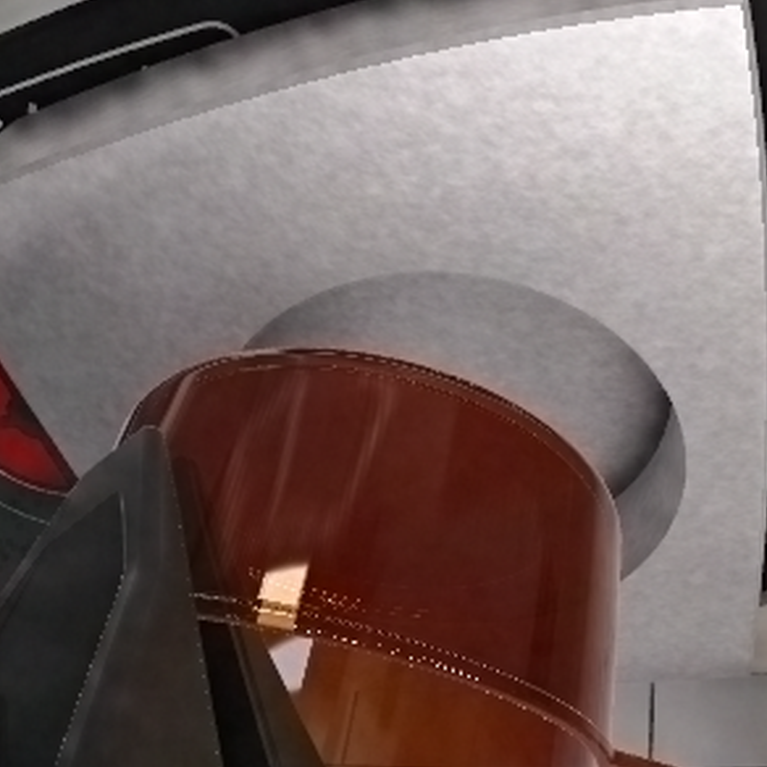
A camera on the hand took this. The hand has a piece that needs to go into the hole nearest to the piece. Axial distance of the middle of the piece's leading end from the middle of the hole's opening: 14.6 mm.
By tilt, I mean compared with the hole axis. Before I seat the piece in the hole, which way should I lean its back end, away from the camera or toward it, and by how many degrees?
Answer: Toward the camera, by 14 degrees.
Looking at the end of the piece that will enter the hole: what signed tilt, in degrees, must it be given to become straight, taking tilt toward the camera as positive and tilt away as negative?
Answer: -14°
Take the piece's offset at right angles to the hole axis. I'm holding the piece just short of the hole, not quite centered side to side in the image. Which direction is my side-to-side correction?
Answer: Rightward.
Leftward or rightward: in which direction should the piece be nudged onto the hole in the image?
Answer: Rightward
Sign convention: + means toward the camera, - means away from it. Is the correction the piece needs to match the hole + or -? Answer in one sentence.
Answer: The correction is -.
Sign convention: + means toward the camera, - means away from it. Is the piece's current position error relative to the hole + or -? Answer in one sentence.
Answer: The error is +.
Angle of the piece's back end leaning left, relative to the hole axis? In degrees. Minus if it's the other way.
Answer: +1
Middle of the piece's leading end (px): (368, 502)
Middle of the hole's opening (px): (444, 480)
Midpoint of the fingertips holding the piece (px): (138, 472)
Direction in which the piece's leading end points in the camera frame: [0.24, -0.87, 0.44]
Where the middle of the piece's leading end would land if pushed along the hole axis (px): (381, 441)
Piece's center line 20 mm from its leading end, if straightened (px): (345, 601)
